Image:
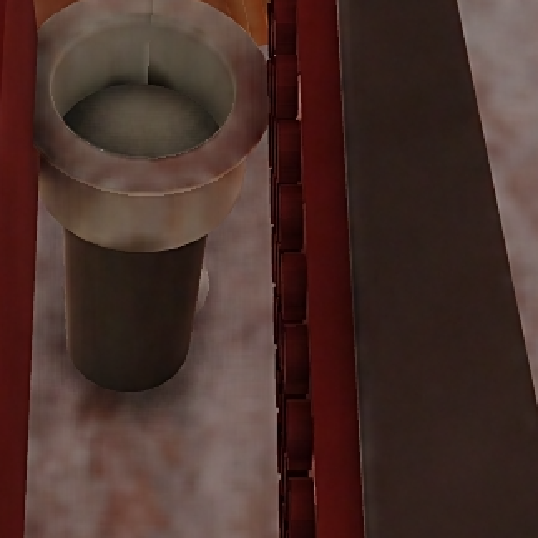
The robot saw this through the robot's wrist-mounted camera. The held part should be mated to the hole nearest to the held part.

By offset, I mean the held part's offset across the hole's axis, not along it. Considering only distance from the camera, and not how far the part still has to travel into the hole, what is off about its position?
It is too close to the camera
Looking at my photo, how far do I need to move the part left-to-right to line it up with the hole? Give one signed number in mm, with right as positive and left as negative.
+0.8 mm
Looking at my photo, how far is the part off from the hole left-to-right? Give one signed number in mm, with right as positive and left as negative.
-0.8 mm
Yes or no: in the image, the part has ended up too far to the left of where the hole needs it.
Yes
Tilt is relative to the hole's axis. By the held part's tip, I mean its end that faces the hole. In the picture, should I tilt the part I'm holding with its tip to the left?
No
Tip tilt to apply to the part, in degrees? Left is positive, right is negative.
-4.1°
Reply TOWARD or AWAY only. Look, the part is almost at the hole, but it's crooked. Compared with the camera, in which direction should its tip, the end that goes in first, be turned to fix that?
TOWARD
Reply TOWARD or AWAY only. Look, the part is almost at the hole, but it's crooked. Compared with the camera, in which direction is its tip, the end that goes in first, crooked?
AWAY
